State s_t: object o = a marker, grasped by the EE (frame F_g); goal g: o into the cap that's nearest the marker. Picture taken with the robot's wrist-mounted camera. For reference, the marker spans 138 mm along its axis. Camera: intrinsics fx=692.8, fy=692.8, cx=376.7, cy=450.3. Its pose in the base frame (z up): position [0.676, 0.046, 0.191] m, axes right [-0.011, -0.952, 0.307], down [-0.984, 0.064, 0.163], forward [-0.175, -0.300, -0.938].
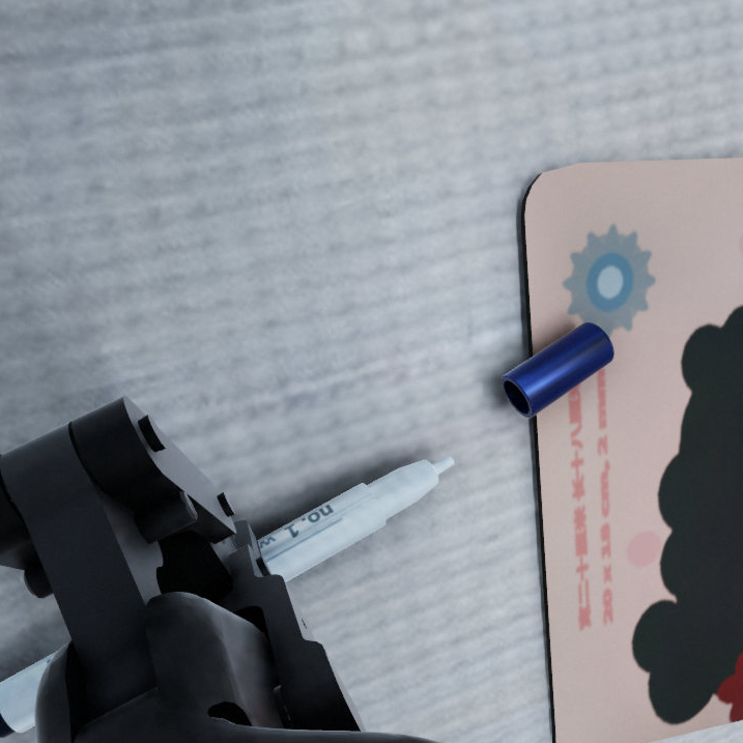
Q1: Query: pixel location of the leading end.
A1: (451, 460)
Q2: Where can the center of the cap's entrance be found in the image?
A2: (516, 397)
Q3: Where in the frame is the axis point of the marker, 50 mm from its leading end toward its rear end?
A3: (300, 545)
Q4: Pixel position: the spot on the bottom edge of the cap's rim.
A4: (527, 413)
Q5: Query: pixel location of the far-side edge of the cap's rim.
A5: (510, 401)
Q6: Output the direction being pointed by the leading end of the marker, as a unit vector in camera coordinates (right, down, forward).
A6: [0.86, -0.47, 0.21]
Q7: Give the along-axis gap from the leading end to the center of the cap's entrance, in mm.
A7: 26.1 mm
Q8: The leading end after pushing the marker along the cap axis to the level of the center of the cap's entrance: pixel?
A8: (522, 411)
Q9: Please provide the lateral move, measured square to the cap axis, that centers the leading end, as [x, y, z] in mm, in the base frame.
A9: [4.4, 2.6, 0.8]
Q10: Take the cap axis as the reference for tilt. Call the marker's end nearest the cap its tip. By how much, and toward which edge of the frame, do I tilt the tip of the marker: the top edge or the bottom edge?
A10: 5° toward the top edge
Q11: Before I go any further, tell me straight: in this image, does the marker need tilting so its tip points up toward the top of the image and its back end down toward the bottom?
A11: Yes
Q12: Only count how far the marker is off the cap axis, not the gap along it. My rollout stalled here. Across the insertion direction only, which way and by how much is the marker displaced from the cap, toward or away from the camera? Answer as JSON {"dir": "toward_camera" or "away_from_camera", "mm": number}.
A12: {"dir": "away_from_camera", "mm": 2.6}
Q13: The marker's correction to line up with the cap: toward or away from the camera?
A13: Toward
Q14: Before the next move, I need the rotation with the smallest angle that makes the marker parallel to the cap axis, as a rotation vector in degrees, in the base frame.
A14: [-2, -1, 6]
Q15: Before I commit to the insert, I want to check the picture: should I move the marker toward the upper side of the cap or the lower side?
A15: Move it toward the upper side in the picture.
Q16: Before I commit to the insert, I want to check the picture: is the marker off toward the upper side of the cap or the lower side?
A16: It's off toward the lower side in the picture.
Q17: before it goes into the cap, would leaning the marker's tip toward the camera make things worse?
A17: no
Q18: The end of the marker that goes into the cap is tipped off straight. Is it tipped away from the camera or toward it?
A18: away
